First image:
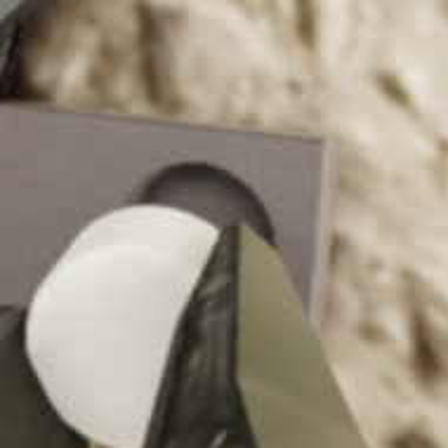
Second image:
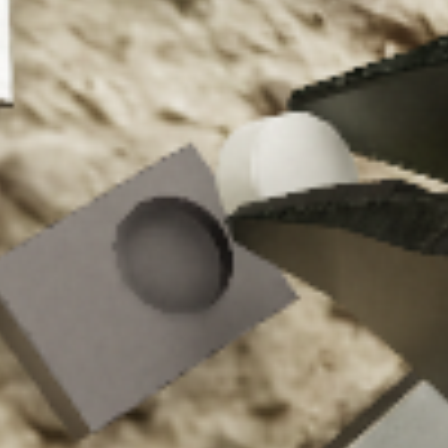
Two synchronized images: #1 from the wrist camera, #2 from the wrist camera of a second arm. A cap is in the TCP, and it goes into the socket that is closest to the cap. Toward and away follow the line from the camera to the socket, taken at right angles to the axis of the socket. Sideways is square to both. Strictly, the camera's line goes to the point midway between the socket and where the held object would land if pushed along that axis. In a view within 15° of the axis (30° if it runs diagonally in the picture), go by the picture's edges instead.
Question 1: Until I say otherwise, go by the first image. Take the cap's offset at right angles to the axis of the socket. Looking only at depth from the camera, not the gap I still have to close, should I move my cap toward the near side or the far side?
Toward the far side.
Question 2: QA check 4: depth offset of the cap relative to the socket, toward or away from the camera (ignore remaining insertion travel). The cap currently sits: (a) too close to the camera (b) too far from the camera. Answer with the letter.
a
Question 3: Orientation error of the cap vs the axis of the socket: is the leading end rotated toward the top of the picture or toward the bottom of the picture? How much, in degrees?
Up, 15°
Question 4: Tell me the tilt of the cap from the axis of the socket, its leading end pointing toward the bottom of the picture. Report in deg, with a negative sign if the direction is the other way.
-15
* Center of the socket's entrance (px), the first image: x=192, y=245
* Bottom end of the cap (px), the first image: x=158, y=301
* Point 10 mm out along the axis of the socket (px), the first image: x=177, y=254
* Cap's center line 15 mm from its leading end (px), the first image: x=133, y=355
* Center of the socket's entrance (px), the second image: x=174, y=254
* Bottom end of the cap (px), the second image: x=268, y=184
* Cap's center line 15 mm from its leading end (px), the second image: x=308, y=176
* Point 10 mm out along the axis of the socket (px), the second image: x=187, y=245
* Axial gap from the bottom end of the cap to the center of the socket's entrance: 47.6 mm
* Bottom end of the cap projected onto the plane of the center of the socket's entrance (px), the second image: x=199, y=236
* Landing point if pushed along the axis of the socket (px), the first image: x=238, y=249
